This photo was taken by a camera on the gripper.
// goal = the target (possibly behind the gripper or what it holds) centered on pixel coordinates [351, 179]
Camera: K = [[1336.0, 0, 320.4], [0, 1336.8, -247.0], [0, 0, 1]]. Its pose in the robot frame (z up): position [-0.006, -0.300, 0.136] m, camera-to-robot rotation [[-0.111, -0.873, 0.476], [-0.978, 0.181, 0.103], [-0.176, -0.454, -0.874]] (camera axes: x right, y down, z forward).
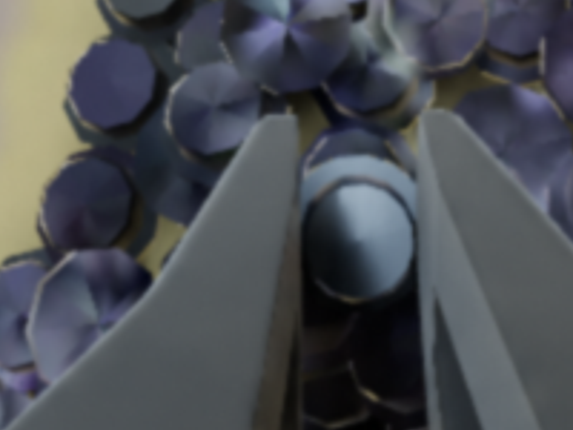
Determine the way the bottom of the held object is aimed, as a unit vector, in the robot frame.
[0.31, 0.15, -0.94]

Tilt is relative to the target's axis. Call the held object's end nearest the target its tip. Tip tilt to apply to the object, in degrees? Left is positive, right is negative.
-11°

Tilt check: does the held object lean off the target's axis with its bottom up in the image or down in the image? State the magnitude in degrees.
up, 17°

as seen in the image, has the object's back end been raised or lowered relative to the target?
it's been lowered.

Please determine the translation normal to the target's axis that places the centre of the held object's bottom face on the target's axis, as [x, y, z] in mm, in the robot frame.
[5.9, 1.0, 0.0]

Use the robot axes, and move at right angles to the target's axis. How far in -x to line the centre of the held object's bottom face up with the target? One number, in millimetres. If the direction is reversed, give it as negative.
-6

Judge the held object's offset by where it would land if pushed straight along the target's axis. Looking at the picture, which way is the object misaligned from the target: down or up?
Down

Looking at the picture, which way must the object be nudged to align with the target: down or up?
Up
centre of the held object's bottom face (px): (357, 230)
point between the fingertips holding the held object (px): (358, 171)
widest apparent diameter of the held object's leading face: 157 px
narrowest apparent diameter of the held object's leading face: 147 px
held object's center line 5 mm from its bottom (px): (359, 241)
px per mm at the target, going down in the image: 10.9
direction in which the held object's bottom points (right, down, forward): [-0.01, 0.18, 0.98]

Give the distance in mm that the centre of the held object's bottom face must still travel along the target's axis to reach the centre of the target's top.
Unclear from nearly end-on: probably 3 to 17 mm. A look from the side would help.
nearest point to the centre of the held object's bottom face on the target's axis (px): (338, 164)
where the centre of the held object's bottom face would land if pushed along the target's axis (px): (369, 242)
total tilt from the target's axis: 20°
